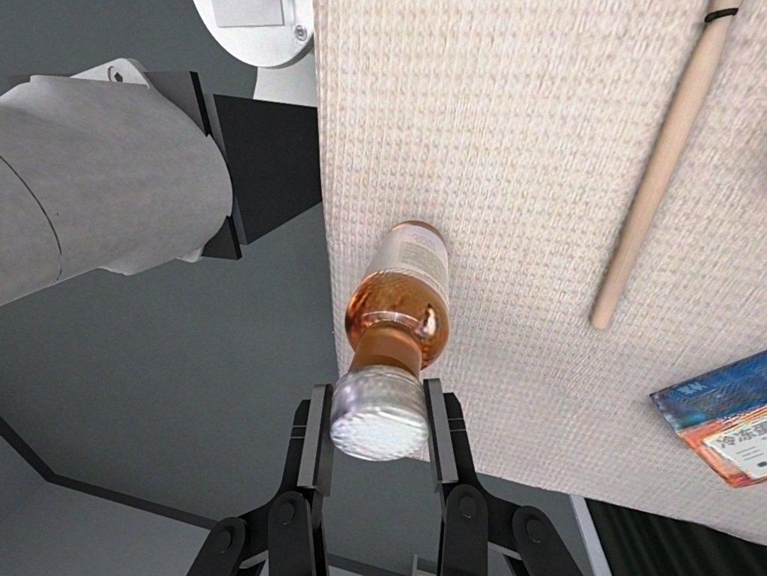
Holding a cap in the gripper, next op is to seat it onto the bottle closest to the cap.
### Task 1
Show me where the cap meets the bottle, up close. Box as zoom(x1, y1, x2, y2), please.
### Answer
zoom(330, 310, 460, 440)
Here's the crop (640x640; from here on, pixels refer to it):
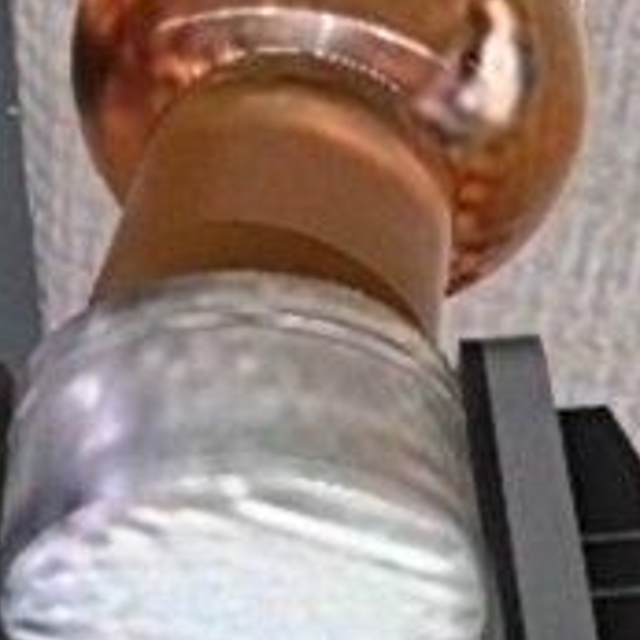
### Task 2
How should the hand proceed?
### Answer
Swing the cap's tail end 13° to the left and 2° toward the viewer, pivoting on its leading end. Then guide it straight on.
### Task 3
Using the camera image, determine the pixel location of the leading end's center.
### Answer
[239, 421]
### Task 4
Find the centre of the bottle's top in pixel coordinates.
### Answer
[257, 357]
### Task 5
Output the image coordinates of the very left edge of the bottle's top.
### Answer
[85, 305]
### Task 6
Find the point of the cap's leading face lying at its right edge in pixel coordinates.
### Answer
[458, 445]
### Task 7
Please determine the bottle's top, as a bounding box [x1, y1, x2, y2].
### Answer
[85, 219, 438, 480]
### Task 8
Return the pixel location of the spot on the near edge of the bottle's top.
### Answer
[293, 228]
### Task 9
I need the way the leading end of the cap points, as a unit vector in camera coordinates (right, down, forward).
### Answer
[0.00, -0.56, 0.83]
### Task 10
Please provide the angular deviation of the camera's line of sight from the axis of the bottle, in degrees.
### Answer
48°
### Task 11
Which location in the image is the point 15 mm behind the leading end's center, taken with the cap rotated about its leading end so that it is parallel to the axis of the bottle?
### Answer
[198, 566]
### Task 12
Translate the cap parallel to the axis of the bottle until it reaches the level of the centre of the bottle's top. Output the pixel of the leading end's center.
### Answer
[257, 357]
